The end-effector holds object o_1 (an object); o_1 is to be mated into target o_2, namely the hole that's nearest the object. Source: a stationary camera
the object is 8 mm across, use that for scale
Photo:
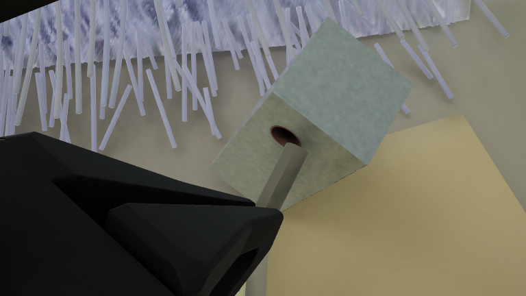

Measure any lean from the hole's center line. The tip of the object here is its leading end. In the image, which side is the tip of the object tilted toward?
Left
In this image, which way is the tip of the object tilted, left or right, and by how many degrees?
Left, 7 degrees
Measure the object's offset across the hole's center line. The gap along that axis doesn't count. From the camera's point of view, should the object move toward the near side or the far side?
Toward the far side.
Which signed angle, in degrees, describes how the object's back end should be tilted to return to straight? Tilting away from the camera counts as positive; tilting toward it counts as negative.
-16°
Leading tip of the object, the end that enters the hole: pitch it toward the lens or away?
Away
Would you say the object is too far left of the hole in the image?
No
